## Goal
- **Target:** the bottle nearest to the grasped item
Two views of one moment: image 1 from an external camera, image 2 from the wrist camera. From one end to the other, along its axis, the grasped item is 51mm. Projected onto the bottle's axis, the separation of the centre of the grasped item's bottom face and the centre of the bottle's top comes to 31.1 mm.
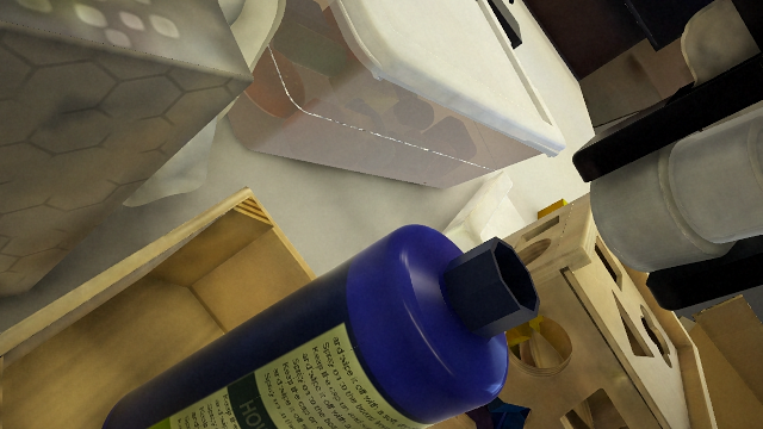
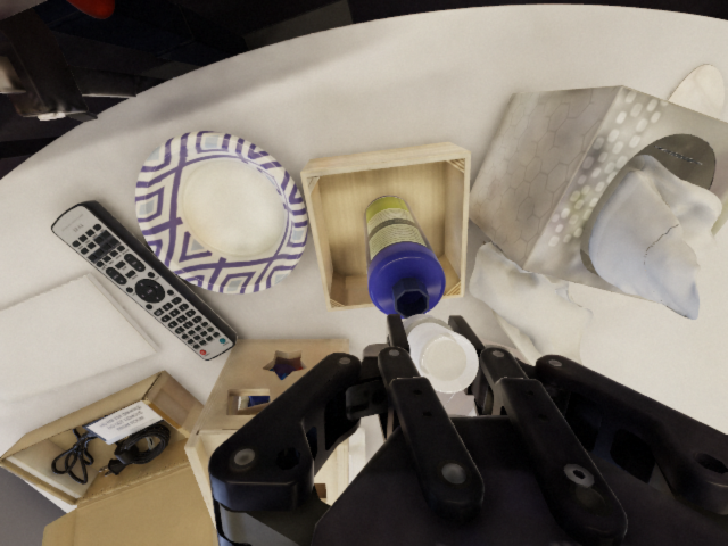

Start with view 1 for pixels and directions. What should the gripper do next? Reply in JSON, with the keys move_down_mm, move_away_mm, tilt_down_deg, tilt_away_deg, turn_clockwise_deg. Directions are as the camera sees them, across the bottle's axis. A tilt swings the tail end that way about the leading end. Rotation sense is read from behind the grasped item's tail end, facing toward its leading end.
{"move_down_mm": 0.9, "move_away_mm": -1.9, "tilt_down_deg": -8, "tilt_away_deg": 30, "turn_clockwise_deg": 0}
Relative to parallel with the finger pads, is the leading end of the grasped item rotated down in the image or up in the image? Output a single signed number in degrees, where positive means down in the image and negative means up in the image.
0
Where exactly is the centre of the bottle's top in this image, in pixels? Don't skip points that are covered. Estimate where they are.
[516, 275]
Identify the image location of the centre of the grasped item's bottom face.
[634, 212]
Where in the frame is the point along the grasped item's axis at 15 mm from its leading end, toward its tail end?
[695, 192]
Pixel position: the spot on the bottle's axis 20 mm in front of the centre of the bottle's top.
[589, 238]
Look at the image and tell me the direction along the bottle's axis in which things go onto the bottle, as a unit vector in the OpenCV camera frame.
[-0.75, 0.48, 0.46]
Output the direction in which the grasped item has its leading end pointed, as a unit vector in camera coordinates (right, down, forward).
[-0.46, 0.26, 0.85]
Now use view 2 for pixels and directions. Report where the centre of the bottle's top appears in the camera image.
[412, 304]
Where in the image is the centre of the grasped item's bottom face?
[422, 340]
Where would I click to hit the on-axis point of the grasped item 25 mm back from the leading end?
[433, 349]
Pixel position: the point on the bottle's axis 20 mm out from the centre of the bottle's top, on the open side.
[418, 324]
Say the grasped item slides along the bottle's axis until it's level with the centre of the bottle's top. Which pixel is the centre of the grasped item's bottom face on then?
[412, 306]
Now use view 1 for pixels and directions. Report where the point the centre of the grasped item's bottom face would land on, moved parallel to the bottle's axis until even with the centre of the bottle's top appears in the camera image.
[516, 271]
